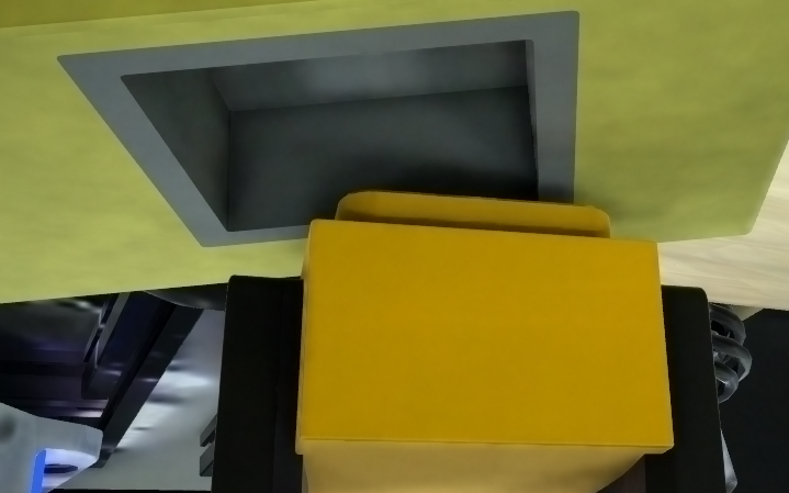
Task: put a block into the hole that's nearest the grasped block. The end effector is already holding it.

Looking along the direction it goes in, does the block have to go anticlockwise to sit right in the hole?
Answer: Yes
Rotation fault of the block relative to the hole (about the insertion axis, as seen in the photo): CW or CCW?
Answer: CW
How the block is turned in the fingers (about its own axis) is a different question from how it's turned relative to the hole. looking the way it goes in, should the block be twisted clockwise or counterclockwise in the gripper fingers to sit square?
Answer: counterclockwise
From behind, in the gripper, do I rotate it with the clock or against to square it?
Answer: against
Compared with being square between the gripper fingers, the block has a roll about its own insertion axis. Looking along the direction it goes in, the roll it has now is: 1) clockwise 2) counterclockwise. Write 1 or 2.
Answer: 1
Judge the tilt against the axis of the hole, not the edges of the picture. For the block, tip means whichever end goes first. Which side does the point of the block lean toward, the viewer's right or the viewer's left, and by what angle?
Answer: The viewer's right, 3°
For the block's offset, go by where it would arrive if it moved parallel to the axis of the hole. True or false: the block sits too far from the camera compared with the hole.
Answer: True
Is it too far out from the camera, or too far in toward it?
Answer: Too far out from the camera, 17 mm.
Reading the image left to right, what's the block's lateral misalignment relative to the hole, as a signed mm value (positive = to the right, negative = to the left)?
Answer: +9 mm
